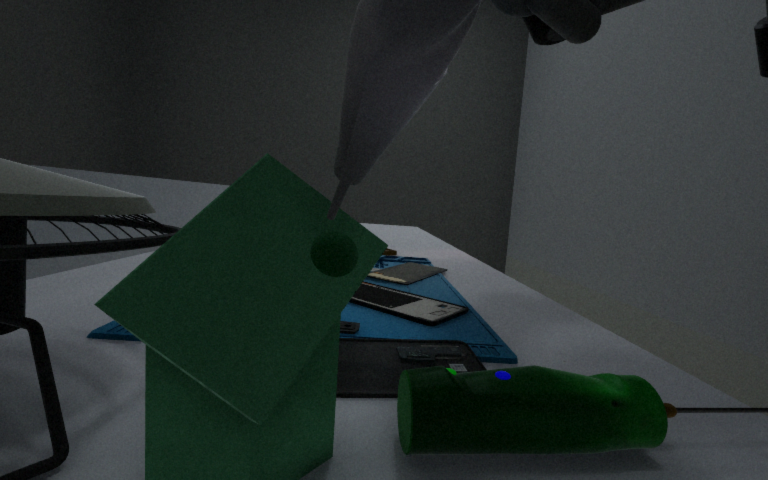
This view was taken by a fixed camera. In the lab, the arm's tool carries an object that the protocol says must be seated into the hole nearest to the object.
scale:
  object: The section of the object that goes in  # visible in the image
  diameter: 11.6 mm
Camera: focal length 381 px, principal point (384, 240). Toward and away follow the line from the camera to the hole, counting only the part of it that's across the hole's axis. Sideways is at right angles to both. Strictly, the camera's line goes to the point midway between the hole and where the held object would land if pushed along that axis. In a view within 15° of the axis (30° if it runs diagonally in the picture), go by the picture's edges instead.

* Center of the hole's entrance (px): (334, 253)
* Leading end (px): (330, 216)
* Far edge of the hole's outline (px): (345, 234)
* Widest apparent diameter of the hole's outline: 49 px
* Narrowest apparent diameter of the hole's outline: 44 px
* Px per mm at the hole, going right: 3.9
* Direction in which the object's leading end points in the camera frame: [-0.32, 0.45, 0.83]
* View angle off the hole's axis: 25 degrees
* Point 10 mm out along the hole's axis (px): (344, 238)
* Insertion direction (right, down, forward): [-0.34, 0.39, 0.86]
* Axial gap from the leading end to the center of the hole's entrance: 12.1 mm
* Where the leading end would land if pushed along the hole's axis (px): (320, 236)
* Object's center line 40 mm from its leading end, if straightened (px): (391, 94)

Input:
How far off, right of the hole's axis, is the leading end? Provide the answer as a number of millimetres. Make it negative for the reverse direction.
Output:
-5.3

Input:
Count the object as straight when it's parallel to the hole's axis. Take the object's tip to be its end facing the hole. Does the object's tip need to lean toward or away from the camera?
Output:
It needs to lean away from the camera.

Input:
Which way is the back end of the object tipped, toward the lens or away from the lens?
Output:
Away from the lens

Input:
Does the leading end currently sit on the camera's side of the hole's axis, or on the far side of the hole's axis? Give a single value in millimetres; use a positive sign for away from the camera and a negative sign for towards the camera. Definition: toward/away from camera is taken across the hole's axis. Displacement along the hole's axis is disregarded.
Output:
2.2

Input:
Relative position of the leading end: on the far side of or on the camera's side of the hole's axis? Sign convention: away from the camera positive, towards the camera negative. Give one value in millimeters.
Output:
2.2

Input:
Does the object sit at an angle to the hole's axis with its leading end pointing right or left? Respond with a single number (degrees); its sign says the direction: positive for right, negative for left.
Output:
2

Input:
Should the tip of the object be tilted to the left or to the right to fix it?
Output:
The tip should be tilted to the left.
